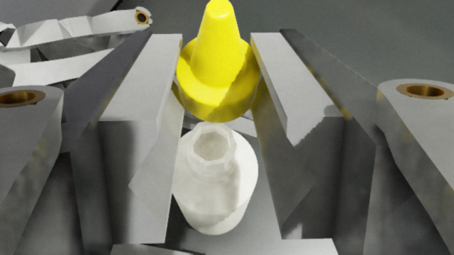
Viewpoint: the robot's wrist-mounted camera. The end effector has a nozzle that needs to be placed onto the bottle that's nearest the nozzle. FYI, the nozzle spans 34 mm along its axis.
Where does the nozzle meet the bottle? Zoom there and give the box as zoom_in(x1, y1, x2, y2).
zoom_in(110, 0, 340, 230)
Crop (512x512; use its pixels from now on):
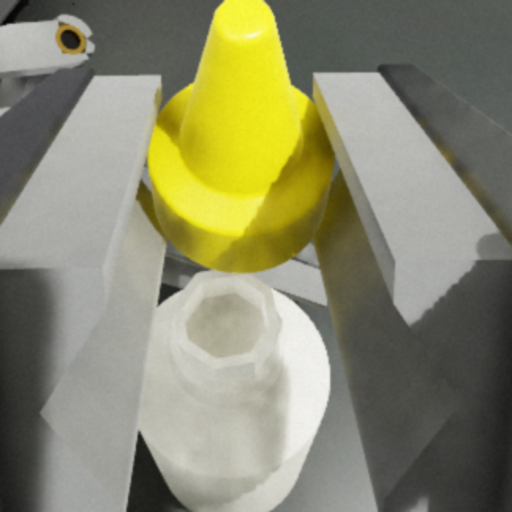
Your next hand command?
Swing the nozzle's tail end 5° towards the camera, pivoting on its leading end. Move the nozzle 2.0 mm left and 5.9 mm towards the camera. Then slide it straight on.
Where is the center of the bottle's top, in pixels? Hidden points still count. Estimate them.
[225, 316]
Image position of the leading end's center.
[240, 197]
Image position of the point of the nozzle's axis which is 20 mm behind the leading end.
[242, 104]
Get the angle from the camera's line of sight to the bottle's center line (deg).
16
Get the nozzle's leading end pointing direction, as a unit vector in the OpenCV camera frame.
[-0.03, 0.38, 0.92]
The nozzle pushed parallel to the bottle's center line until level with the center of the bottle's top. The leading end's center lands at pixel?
[239, 276]
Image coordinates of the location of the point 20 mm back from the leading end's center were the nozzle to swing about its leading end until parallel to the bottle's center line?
[241, 118]
